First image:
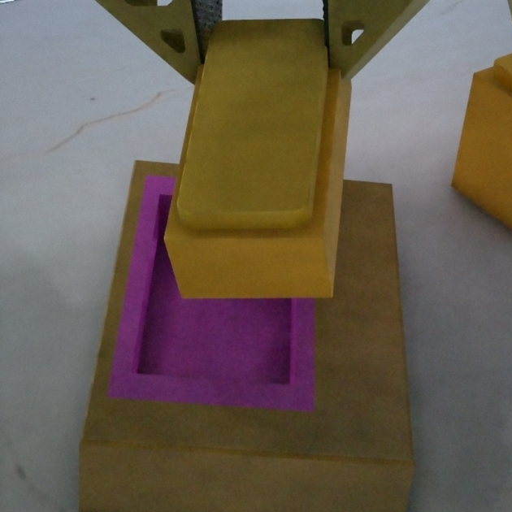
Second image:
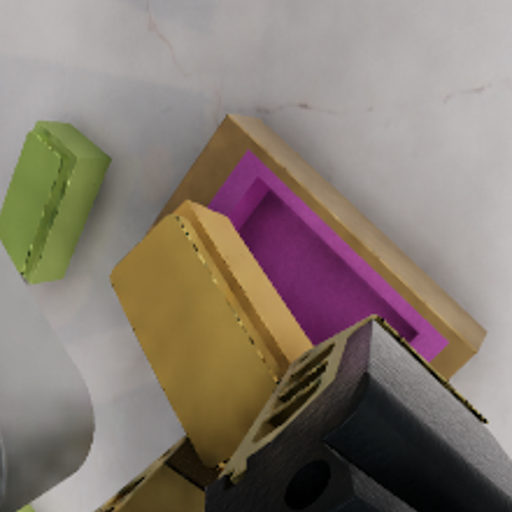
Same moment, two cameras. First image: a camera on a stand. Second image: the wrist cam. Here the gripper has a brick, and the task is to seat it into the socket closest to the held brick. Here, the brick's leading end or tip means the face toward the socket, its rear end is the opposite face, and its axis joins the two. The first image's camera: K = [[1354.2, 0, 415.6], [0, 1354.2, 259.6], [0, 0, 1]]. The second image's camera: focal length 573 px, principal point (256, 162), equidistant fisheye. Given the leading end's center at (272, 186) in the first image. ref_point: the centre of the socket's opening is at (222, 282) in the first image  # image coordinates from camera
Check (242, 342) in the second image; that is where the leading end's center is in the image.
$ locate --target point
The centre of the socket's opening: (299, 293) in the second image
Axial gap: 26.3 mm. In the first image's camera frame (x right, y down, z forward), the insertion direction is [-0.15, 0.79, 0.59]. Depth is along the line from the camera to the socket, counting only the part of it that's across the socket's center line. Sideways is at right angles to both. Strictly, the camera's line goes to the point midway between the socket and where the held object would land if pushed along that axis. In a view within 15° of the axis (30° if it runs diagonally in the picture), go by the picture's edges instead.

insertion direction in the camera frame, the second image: [0.50, 0.01, 0.87]

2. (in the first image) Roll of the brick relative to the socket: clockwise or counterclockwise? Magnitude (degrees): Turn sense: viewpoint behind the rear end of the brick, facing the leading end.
clockwise, 5°

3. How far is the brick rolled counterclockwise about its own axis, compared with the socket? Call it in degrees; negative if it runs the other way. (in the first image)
-5
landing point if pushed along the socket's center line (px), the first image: (262, 278)

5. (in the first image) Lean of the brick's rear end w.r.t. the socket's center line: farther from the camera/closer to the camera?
closer

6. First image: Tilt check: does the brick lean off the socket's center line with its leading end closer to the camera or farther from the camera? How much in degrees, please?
farther, 13°
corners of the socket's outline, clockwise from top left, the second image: (257, 175), (419, 333), (340, 409), (198, 256)
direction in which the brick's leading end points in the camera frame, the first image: [0.05, 0.64, 0.77]

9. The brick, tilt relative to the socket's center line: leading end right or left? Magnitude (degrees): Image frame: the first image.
right, 12°

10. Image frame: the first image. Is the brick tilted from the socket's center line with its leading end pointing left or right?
right

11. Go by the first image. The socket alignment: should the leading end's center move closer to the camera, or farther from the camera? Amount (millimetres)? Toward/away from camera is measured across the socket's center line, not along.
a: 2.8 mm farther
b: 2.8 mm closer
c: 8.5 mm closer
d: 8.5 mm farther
b

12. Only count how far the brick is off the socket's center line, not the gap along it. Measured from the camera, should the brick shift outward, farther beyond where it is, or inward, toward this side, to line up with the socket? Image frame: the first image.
Inward
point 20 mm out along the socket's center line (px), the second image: (267, 307)
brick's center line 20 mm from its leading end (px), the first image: (259, 121)
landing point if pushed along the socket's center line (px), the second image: (287, 320)
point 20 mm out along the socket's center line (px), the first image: (228, 212)

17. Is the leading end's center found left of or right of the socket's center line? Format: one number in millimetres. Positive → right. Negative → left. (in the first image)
9.2
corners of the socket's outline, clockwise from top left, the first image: (159, 194), (298, 206), (295, 385), (130, 373)
